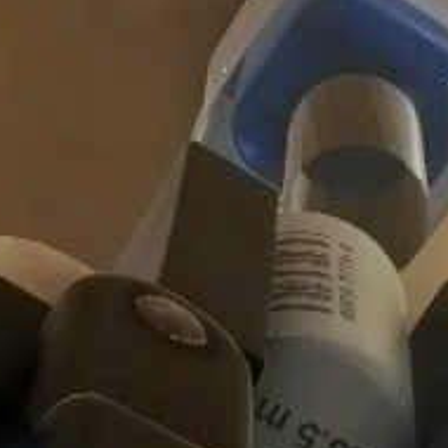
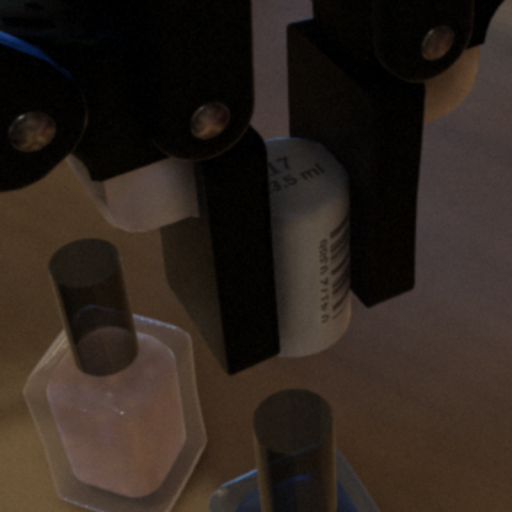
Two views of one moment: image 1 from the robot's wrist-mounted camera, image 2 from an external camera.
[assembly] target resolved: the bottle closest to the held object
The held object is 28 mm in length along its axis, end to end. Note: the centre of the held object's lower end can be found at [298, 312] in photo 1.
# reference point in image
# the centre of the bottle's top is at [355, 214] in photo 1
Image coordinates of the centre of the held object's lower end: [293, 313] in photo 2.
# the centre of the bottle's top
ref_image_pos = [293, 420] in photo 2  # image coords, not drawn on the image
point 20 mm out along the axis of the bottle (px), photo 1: [356, 293]
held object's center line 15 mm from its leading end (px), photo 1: [296, 382]
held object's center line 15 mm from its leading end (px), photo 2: [289, 242]
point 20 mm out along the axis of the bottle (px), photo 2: [288, 336]
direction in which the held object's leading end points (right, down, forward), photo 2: [-0.01, 0.73, 0.68]
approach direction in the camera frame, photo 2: [-0.01, 0.74, 0.67]
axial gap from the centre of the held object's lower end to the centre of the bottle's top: 20 mm
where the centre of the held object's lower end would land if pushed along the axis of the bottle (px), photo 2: [297, 396]
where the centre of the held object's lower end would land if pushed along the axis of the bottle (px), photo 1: [303, 234]
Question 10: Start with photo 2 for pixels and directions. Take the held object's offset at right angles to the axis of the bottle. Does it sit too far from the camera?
Yes.
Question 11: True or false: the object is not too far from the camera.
False
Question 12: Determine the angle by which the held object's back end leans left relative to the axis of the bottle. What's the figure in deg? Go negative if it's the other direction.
0
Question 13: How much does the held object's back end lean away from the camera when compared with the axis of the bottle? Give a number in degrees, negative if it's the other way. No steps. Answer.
-1
